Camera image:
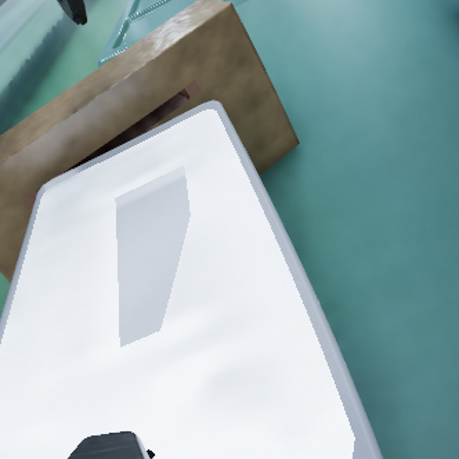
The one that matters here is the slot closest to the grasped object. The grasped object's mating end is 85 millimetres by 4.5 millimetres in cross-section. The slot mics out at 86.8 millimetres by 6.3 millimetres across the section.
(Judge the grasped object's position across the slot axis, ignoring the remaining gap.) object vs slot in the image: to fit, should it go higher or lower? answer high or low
low
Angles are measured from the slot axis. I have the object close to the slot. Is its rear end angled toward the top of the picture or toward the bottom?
Bottom
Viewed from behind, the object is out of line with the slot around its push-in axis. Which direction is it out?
Clockwise
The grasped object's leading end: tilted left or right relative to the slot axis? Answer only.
Right
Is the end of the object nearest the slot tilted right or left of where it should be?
right
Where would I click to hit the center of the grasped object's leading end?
[128, 146]
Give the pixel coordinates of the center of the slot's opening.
[113, 145]
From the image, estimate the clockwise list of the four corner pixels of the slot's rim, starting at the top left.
[33, 193], [184, 88], [190, 98], [40, 202]
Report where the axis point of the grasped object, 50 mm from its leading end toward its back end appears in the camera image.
[130, 206]
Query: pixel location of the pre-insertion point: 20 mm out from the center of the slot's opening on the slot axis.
[126, 159]
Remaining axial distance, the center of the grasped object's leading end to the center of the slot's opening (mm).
27 mm
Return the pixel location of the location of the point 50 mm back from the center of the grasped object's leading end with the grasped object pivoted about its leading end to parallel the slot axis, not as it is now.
[172, 191]
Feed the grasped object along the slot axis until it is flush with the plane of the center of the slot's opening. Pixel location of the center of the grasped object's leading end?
[111, 129]
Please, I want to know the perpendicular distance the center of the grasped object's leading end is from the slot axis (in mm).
8 mm
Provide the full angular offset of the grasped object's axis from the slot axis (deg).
17 degrees
